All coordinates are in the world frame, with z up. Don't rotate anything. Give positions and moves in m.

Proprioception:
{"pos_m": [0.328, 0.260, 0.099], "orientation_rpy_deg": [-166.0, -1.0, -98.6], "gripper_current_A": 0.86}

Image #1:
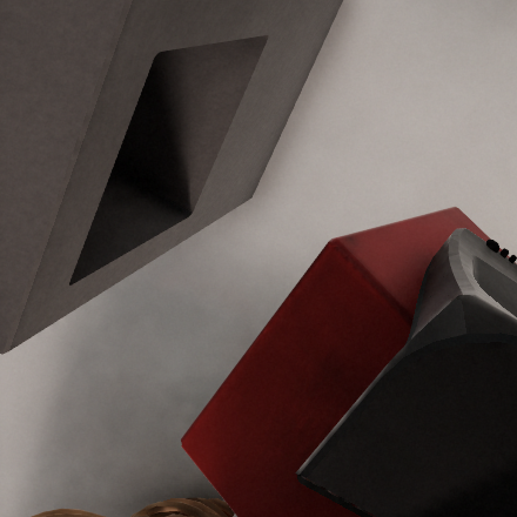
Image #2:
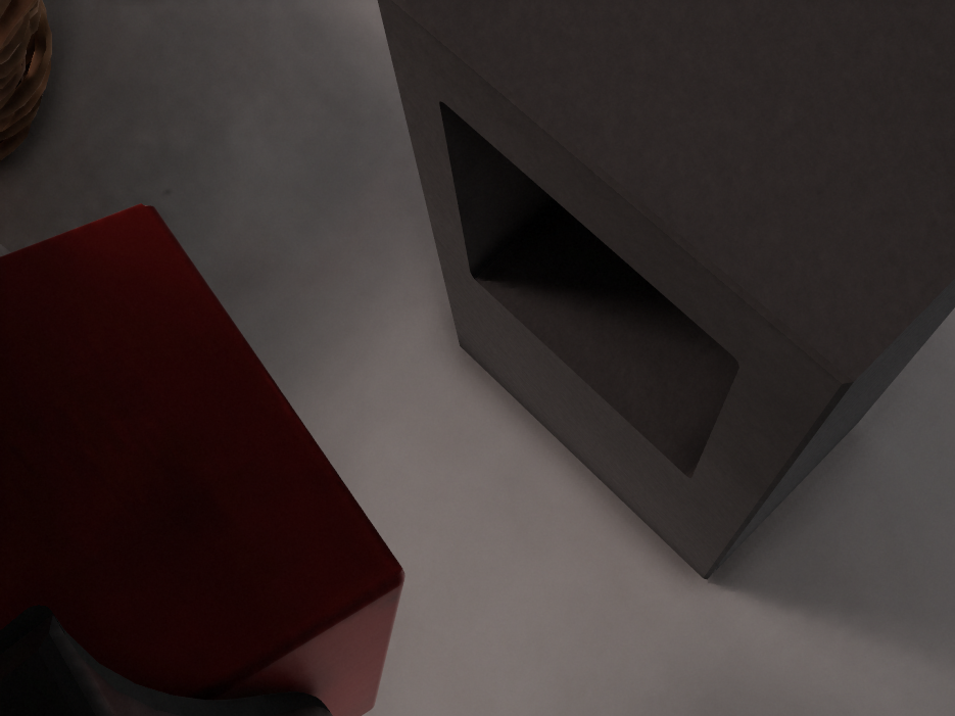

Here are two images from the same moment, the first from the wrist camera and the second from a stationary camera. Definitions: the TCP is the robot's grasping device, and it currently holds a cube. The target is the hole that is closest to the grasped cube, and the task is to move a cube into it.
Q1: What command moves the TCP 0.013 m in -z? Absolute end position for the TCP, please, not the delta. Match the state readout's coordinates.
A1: [0.328, 0.260, 0.086]
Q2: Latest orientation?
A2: [-166.0, -1.0, -98.6]
